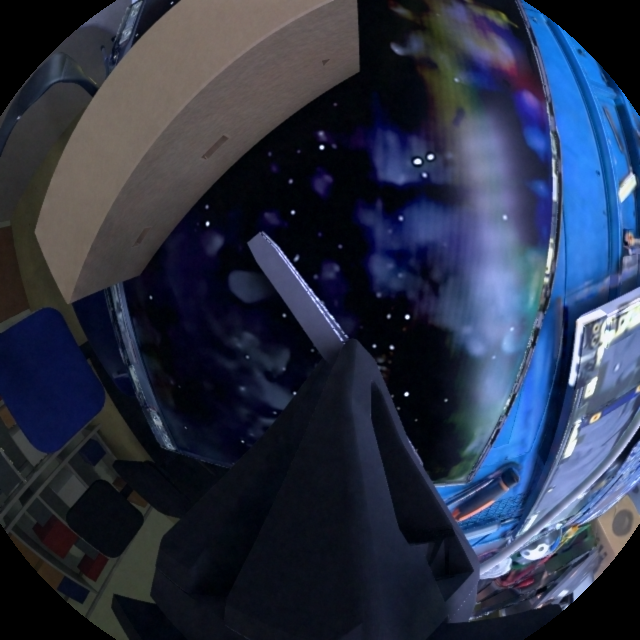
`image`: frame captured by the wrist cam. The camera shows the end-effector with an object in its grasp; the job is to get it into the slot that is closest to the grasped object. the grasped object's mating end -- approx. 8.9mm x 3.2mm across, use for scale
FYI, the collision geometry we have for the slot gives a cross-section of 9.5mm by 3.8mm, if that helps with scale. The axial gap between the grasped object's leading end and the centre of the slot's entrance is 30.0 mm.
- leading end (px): (254, 237)
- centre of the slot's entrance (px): (215, 147)
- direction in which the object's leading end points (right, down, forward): [-0.56, -0.77, -0.29]
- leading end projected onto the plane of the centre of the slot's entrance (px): (200, 166)

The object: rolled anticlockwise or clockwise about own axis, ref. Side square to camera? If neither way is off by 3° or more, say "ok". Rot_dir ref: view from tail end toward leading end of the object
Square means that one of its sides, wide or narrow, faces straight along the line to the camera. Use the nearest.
anticlockwise

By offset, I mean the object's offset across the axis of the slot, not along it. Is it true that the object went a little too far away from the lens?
Yes

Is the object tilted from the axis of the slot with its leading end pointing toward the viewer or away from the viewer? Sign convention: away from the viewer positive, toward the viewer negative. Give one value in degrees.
-4

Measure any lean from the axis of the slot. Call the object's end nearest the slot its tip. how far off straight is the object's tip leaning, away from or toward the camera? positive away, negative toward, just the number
-4°

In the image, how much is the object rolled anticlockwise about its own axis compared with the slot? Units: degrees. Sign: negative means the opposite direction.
+10

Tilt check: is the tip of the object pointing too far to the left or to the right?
right

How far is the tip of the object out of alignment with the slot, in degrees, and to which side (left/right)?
2 degrees, right
